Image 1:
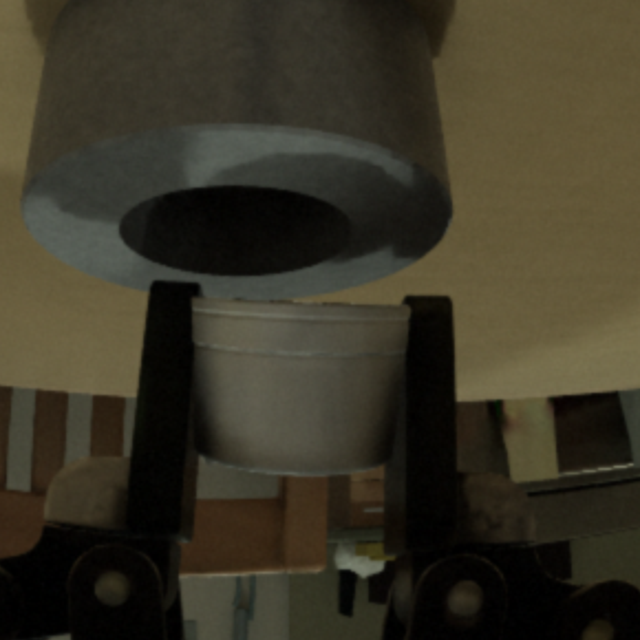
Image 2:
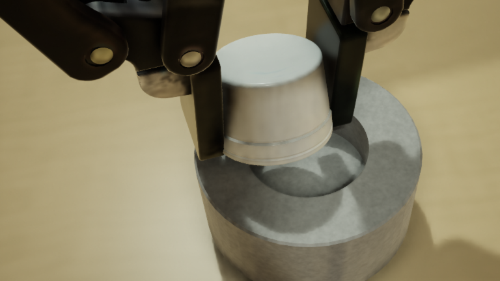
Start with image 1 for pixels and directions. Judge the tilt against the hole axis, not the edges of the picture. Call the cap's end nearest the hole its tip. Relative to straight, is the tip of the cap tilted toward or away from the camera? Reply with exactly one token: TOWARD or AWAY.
TOWARD
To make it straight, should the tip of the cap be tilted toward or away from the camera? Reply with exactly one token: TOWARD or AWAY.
AWAY
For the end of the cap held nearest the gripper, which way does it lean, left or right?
left
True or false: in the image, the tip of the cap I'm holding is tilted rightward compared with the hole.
True
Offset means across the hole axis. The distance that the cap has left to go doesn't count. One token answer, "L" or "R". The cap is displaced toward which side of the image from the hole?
R
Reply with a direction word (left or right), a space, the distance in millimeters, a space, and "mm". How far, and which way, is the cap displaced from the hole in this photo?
right 9.6 mm
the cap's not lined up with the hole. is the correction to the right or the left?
to the left
